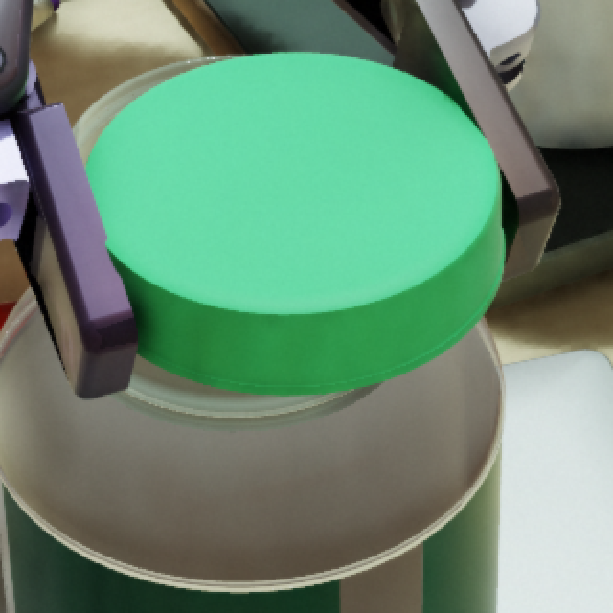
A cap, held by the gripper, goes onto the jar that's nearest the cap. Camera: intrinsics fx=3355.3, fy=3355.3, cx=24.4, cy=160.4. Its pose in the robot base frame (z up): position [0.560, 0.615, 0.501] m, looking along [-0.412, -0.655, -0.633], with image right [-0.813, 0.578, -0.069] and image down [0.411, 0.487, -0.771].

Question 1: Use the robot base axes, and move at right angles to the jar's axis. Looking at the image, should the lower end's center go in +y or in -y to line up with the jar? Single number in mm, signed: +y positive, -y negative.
-25.7

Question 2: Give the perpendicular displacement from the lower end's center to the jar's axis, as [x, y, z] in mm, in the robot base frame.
[-9.8, -25.7, 0.0]

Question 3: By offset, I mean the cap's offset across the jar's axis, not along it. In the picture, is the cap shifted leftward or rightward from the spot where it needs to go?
It's shifted rightward.

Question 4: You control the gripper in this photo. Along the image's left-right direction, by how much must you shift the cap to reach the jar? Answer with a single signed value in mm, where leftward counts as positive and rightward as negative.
+7.8 mm

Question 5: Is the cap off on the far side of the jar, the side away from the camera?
No

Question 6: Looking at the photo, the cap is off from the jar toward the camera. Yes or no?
Yes

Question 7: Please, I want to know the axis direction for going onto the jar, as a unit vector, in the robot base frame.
[0.00, 0.00, -1.00]
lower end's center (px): (291, 251)
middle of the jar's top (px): (234, 160)
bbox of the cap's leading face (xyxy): [80, 119, 504, 395]
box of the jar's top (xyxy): [59, 52, 411, 277]
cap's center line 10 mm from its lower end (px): (289, 196)
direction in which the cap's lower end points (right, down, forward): [0.07, 0.78, 0.63]
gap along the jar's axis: 5.0 mm
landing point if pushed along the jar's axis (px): (292, 277)
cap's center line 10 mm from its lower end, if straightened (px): (290, 196)
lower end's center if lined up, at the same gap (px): (233, 134)
